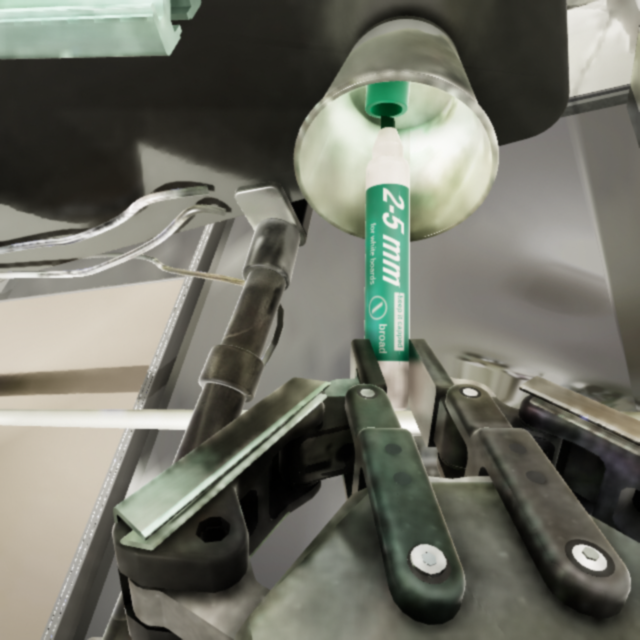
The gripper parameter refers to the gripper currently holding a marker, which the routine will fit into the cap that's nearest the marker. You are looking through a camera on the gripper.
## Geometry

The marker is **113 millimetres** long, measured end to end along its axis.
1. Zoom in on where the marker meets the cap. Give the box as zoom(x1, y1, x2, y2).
zoom(340, 80, 450, 190)
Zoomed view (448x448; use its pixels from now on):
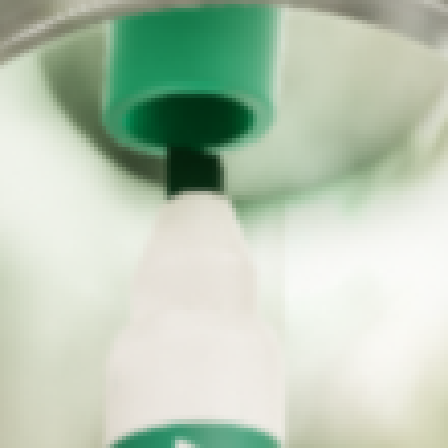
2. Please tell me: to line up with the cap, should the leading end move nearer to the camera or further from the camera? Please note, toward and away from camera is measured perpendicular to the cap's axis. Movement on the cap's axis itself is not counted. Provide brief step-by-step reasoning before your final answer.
Leading end at (189, 146), cap at (188, 121)
Gap along the axis ≈ 1.5 mm
Pushed straight in, it lands at (189, 130)
Its miss has a component of 9.0 px further from the camera
Scale that way ≈ 4.6 px/mm
Offset = 9.0 / 4.6 = 2.0 mm
Final answer: Nearer
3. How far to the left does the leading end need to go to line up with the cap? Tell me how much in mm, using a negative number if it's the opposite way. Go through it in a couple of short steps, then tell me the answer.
Leading end at (189, 146), cap at (188, 121)
Gap along the axis ≈ 1.5 mm
Pushed straight in, it lands at (189, 130)
Its miss has a component of 1.4 px to the right
Scale that way ≈ 10.56 px/mm
Offset = 1.4 / 10.56 = 0.1 mm
Final answer: 0.1
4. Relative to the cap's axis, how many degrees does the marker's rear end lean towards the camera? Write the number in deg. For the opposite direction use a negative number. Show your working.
If it were straight, the marker would be seen about 67° from end-on
It's seen about 61° from end-on
Its rear end leans 67 - 61 = 6° nearer to the camera, so its leading end points further from the camera
Final answer: 6
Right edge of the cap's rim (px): (255, 121)
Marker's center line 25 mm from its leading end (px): (187, 397)
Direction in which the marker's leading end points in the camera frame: [0.02, -1.00, 0.09]
